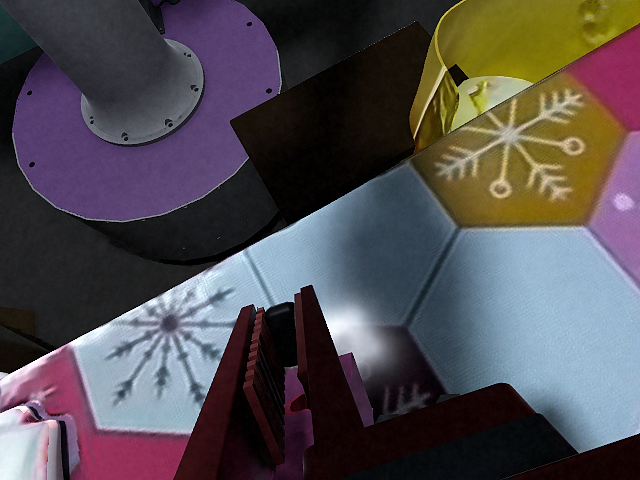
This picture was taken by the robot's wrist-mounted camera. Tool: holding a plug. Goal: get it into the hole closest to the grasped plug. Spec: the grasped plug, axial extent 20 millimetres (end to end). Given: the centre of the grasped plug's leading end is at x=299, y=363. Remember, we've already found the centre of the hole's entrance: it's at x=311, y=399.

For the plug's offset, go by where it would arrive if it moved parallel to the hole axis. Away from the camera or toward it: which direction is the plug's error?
Toward the camera.

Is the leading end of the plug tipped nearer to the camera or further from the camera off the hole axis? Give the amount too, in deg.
further, 7.1°
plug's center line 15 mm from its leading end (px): x=283, y=319
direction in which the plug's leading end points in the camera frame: [0.31, 0.93, 0.20]
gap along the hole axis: 13.9 mm
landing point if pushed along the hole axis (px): x=314, y=404
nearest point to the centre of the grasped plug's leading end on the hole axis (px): x=297, y=359
